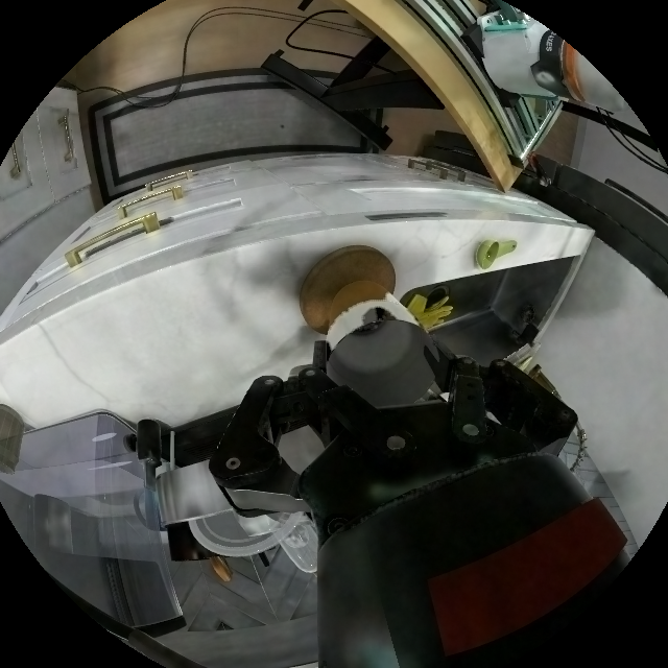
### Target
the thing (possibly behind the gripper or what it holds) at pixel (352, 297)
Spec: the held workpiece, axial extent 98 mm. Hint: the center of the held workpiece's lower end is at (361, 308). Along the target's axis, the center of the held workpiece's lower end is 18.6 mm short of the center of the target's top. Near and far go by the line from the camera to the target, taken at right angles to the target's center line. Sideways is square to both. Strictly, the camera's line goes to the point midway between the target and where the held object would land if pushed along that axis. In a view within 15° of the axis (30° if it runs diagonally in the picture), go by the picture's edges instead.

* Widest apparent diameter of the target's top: 103 px
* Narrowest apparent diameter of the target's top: 75 px
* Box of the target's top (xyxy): [302, 249, 396, 336]
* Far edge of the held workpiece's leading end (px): (374, 327)
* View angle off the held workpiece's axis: 24°
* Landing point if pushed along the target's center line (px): (352, 296)
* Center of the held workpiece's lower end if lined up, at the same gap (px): (361, 308)

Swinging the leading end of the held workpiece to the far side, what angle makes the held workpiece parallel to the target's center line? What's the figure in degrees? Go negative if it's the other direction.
-25

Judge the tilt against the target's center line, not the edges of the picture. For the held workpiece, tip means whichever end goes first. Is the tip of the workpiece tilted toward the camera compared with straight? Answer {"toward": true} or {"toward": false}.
{"toward": false}

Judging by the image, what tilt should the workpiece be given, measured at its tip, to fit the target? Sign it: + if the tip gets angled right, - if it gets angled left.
-7°
